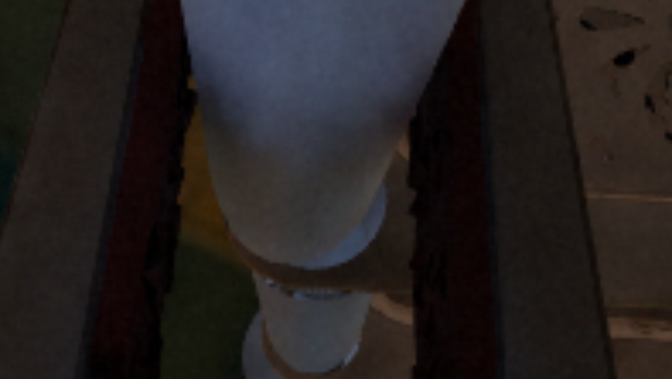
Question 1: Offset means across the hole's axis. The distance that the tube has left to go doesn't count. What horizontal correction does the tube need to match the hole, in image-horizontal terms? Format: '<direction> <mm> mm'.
right 2.6 mm
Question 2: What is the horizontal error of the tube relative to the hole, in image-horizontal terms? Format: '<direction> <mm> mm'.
left 2.6 mm
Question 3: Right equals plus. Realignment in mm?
2.6 mm
